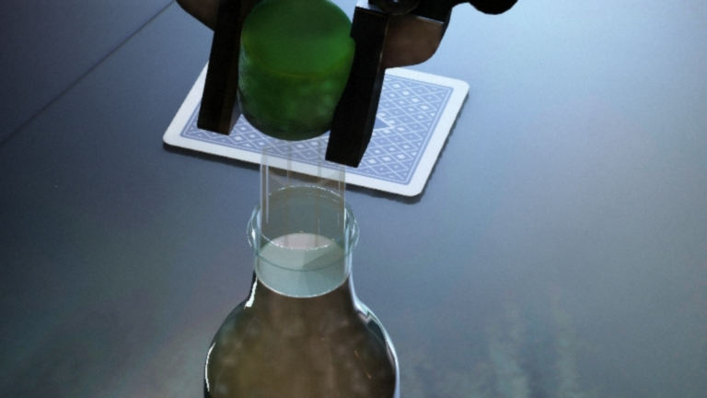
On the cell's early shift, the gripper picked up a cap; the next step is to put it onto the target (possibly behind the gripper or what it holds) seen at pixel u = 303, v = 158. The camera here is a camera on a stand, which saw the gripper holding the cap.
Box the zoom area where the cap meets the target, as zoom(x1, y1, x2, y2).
zoom(160, 0, 490, 330)
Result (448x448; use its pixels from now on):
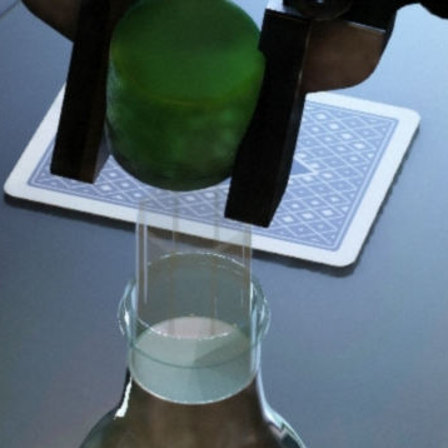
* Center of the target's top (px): (195, 215)
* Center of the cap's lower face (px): (178, 131)
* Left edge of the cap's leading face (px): (103, 128)
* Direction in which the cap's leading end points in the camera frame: [-0.09, 0.56, 0.82]
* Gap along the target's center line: 15 mm
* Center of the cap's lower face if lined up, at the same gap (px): (195, 146)
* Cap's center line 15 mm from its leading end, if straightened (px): (178, 58)
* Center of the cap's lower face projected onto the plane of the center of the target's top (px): (179, 200)

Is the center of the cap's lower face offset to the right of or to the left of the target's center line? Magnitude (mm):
3 mm left

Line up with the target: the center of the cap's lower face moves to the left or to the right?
Right

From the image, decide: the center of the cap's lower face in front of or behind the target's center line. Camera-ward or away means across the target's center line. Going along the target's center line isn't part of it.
Behind

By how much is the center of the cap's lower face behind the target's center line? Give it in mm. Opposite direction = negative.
4

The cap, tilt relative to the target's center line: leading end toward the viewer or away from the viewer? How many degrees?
15° away
